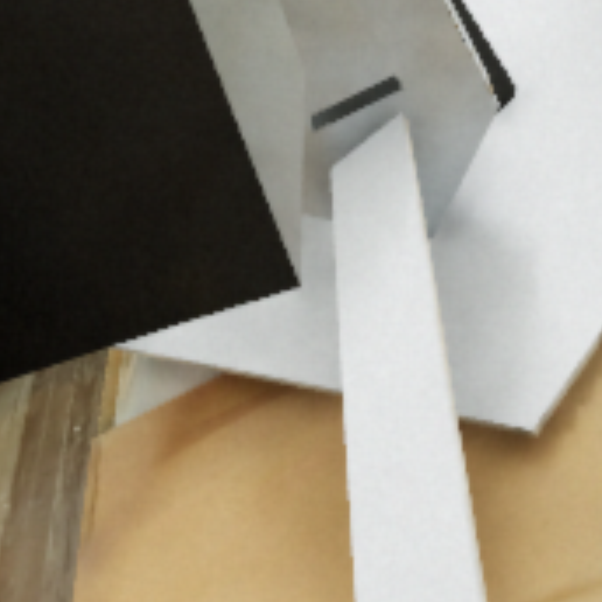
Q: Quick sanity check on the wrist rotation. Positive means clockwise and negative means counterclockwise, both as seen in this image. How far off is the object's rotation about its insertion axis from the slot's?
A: -15°
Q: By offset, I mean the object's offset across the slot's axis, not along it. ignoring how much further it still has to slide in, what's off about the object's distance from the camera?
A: it's too far
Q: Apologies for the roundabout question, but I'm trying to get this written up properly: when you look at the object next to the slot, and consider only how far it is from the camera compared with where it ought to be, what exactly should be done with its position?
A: Move it closer to the camera
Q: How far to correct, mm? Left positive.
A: 2.4 mm
